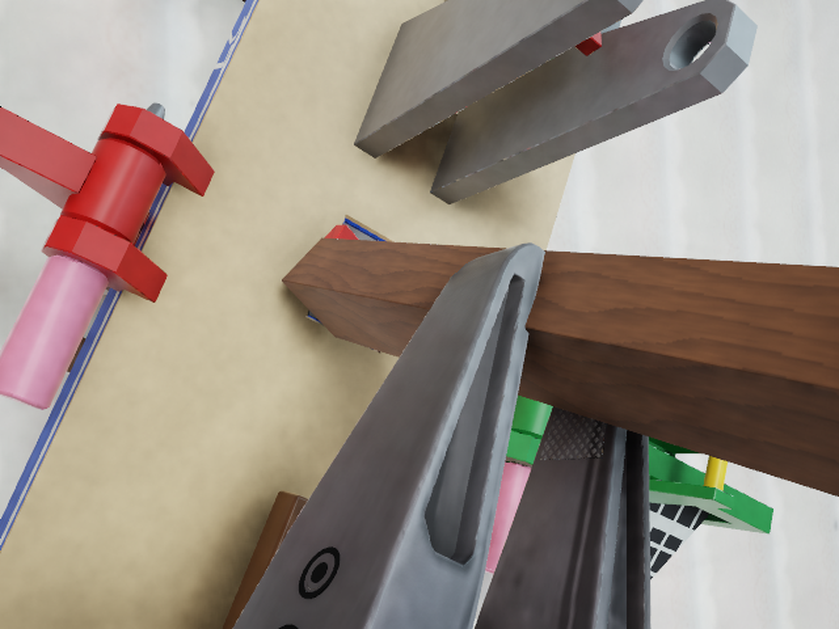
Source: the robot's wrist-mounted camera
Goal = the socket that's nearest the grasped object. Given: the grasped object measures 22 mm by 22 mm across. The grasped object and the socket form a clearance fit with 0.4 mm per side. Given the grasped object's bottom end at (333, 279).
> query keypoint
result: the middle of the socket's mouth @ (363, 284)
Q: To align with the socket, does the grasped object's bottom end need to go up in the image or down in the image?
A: Down
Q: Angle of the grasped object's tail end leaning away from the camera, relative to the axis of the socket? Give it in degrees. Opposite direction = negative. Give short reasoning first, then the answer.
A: Leading end at (333, 279)
50 mm back along its center line: (428, 294)
If it were straight, that would be at (437, 250)
The difference has a component of 16.9 px towards the camera
At about 3.84 px/mm, that's 16.9 / 3.84 = 4.4 mm
Its tail end leans asin(4.4 / 50) = 5° that way, so its leading end points away from the camera
Answer: -5
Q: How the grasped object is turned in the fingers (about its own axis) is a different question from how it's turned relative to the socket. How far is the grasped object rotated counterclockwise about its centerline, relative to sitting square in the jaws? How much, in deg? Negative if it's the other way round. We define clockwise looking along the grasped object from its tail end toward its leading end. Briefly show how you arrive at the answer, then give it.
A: Across its leading end, its midline runs from (306, 308) to (360, 250)
Square in the fingers, that would run from (312, 313) to (354, 245)
So it's rolled about 12° clockwise
Answer: -12
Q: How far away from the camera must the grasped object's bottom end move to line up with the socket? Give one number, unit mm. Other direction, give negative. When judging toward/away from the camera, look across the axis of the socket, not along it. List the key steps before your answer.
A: Leading end at (333, 279), socket at (363, 284)
Gap along the axis ≈ 6.1 mm
Pushed straight in, it lands at (323, 281)
Its miss has a component of 37.3 px towards the camera
Scale that way ≈ 3.17 px/mm
Offset = 37.3 / 3.17 = 11.8 mm
Answer: 11.8
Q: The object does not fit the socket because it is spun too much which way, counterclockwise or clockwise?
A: clockwise
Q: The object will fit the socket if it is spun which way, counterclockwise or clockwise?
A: counterclockwise
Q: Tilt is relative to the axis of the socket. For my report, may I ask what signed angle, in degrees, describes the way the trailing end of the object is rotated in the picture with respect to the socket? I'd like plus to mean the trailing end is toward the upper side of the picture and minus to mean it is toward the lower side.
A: -10°
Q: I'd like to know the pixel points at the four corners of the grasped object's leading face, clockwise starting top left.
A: (335, 221), (384, 278), (332, 335), (279, 279)
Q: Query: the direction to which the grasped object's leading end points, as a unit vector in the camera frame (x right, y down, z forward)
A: [-0.50, -0.10, 0.86]
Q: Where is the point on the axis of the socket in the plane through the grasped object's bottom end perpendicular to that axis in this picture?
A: (373, 281)
